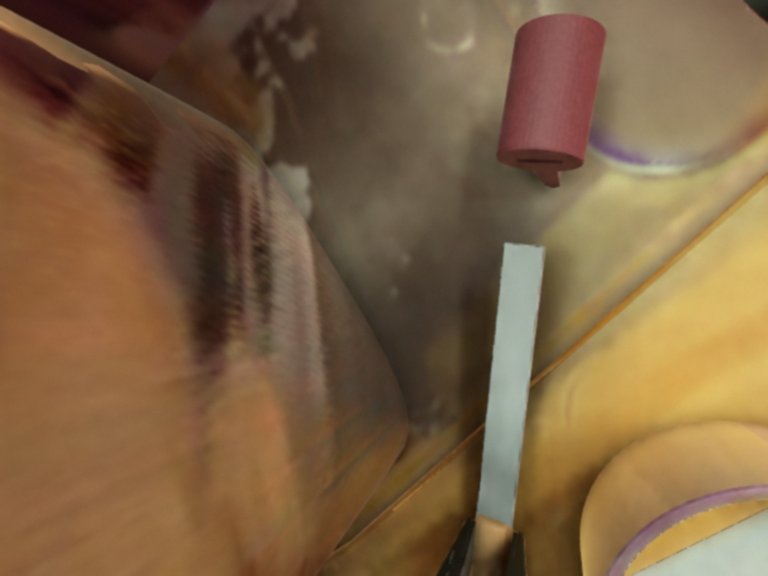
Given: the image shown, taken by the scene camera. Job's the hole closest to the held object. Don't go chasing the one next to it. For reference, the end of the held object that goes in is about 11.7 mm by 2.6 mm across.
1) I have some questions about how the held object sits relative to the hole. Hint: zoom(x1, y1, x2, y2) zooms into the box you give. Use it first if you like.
zoom(360, 60, 680, 380)
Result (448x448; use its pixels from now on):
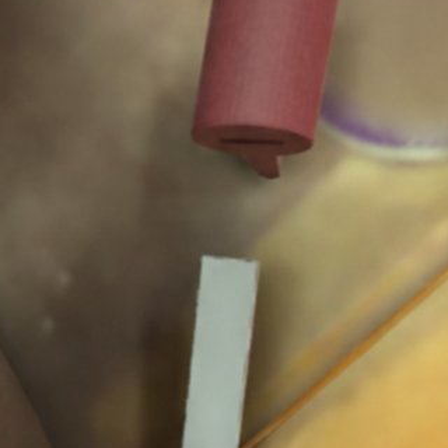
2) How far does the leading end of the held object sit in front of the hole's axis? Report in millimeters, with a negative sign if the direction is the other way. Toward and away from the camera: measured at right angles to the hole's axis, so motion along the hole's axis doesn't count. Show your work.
Leading end at [230, 258], hole at [250, 141]
Gap along the axis ≈ 24.6 mm
Pushed straight in, it lands at [250, 138]
Its miss has a component of 2.8 px toward the viewer
Scale that way ≈ 1.28 px/mm
Offset = 2.8 / 1.28 = 2.2 mm
Answer: +2.2
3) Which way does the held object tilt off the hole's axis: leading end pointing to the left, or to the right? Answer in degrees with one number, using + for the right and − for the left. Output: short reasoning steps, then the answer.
Leading end at [230, 258]
30 mm back along its center line: [214, 396]
If it were straight, that would be at [206, 400]
The difference has a component of 7.5 px to the right
At about 4.9 px/mm, that's 7.5 / 4.9 = 1.5 mm
Its rear end leans asin(1.5 / 30) = 3° that way, so its leading end points to the left
Answer: -3
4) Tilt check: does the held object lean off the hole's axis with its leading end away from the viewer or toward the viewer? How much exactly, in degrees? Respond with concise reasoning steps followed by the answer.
If it were straight, the held object would be seen about 85° from end-on
It's seen about 94° from end-on
Its rear end leans 94 - 85 = 9° away from the viewer, so its leading end points toward the viewer
Answer: 9° toward
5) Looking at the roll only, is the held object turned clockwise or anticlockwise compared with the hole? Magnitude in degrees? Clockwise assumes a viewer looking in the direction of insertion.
2° anticlockwise
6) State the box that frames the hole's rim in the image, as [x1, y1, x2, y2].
[217, 138, 283, 145]
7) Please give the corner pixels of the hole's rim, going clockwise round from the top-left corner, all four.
[217, 138], [281, 140], [283, 145], [220, 143]
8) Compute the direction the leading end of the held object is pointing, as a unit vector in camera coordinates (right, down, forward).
[0.06, -0.98, -0.19]
